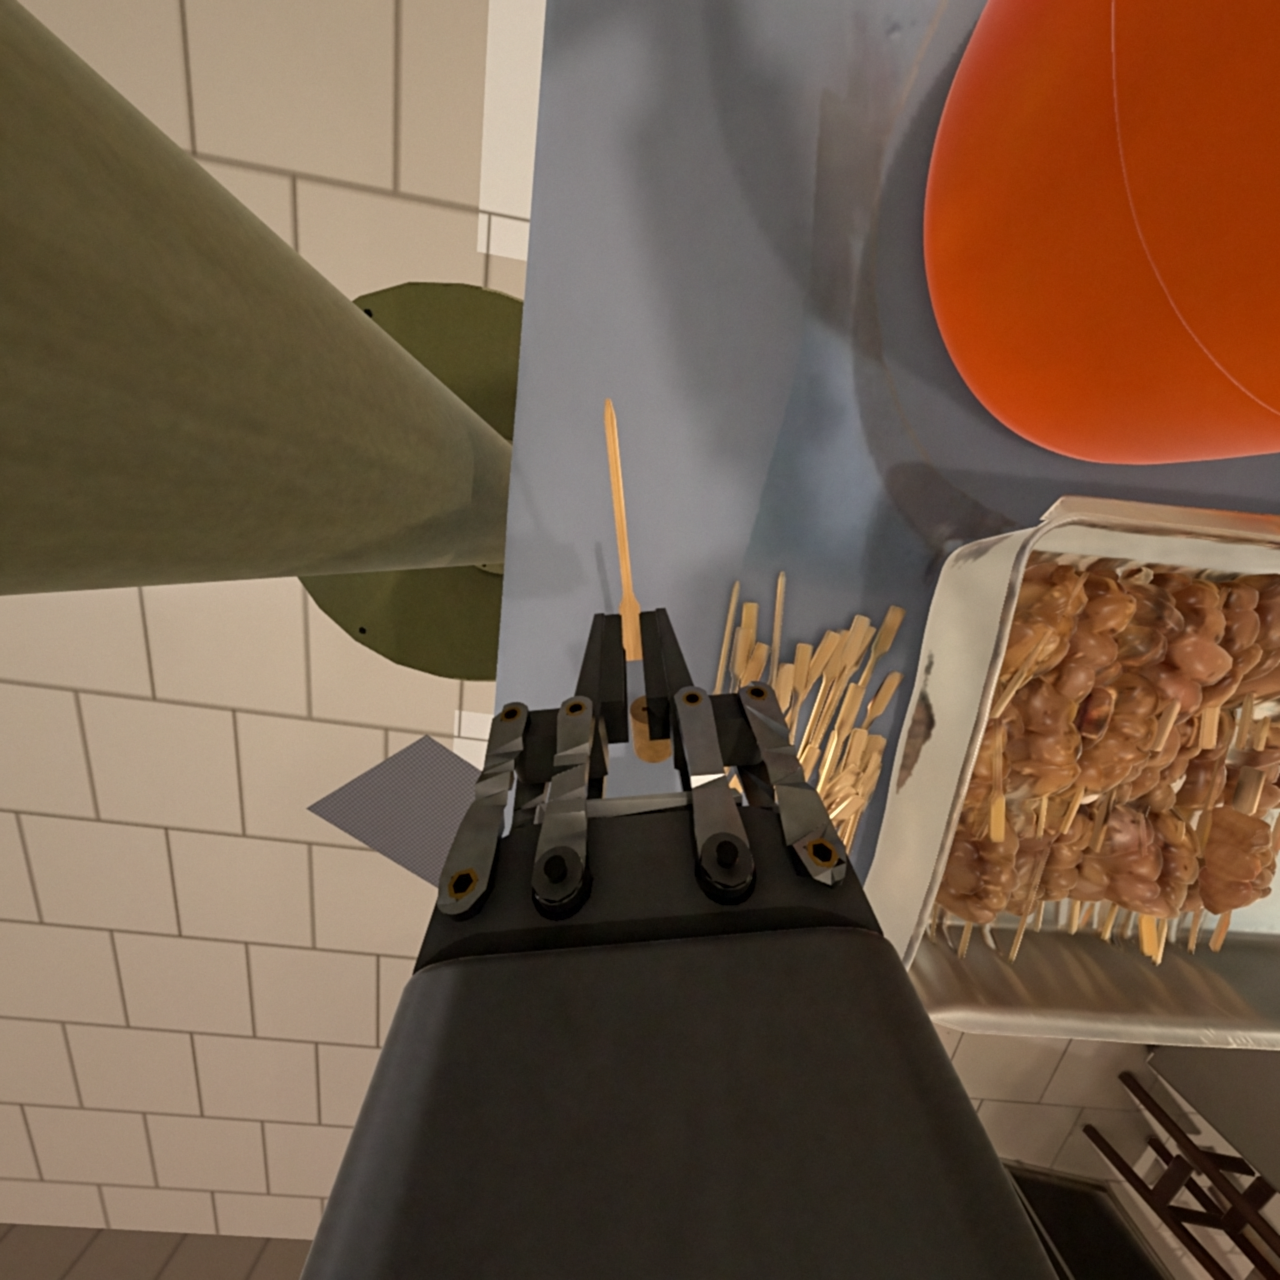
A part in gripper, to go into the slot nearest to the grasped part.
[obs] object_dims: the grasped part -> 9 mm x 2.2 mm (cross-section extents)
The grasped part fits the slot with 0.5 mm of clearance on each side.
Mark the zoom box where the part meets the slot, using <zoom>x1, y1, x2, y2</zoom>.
<zoom>570, 580, 710, 720</zoom>
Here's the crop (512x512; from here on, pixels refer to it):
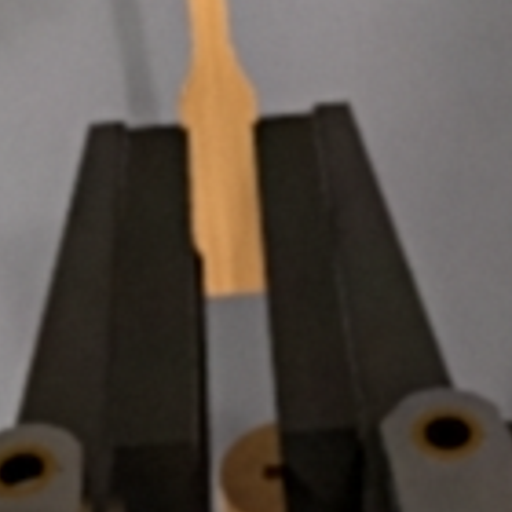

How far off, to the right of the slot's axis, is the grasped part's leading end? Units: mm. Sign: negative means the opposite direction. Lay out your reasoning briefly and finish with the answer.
Leading end at [236, 288], slot at [297, 470]
Gap along the axis ≈ 29.4 mm
Pushed straight in, it lands at [252, 456]
Its miss has a component of 43.5 px to the left
Scale that way ≈ 7.14 px/mm
Offset = 43.5 / 7.14 = 6.1 mm
=> -6.1

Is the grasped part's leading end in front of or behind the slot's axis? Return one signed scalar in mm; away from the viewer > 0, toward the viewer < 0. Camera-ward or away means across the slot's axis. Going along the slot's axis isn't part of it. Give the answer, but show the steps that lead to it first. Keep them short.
Leading end at [236, 288], slot at [297, 470]
Gap along the axis ≈ 29.4 mm
Pushed straight in, it lands at [252, 456]
Its miss has a component of 17.9 px away from the viewer
Scale that way ≈ 4.95 px/mm
Offset = 17.9 / 4.95 = 3.6 mm
=> 3.6

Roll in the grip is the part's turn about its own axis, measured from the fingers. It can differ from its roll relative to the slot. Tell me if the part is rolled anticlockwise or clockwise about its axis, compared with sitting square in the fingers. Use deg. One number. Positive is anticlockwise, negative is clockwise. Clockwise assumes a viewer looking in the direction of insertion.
-1
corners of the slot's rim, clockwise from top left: [261, 465], [332, 459], [334, 475], [262, 481]
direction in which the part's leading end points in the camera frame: [0.08, 0.83, 0.55]
